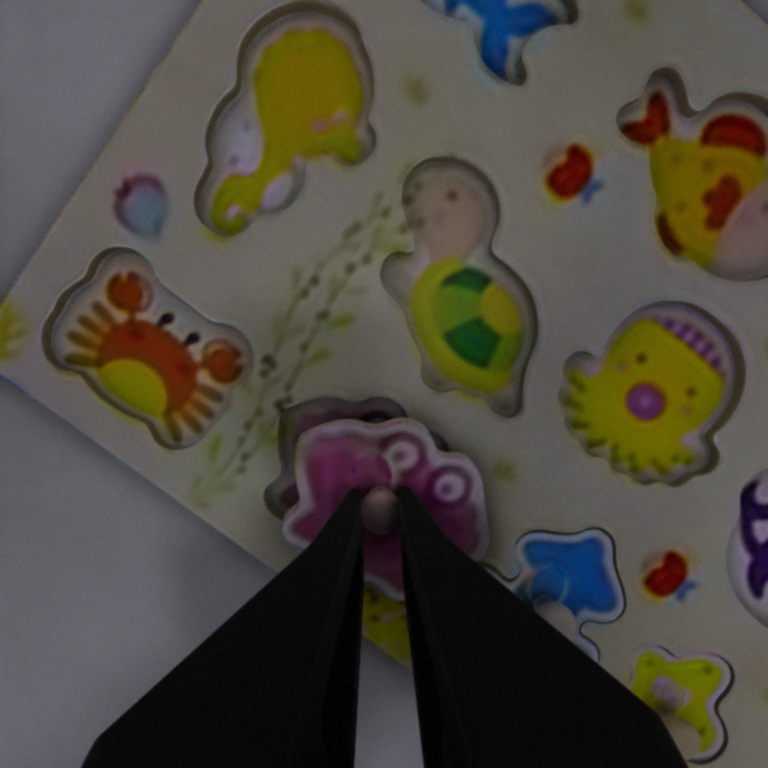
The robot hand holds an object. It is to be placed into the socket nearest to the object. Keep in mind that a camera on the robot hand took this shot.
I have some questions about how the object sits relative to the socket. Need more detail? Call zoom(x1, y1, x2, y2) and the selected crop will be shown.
zoom(100, 220, 510, 630)
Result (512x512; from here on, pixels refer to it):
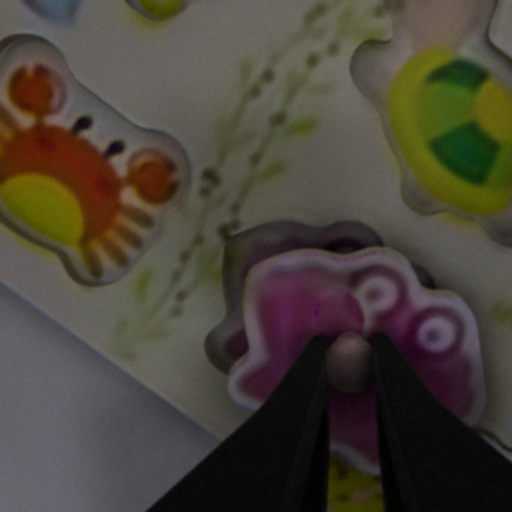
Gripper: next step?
Swing the object's rear end 5 degrees toward the viewer, pivoting on its leading end. Shift the object 7.1 mm to the left and 4.3 mm toward the viewer. Then slide it straight in.
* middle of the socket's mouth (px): [330, 324]
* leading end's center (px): [358, 352]
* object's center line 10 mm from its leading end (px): [360, 374]
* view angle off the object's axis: 28 degrees
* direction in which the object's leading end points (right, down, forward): [-0.04, -0.19, 0.98]
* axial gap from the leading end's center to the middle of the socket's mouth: 7.4 mm
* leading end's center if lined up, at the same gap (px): [329, 335]
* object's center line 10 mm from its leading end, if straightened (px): [359, 370]
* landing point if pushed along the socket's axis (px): [357, 340]
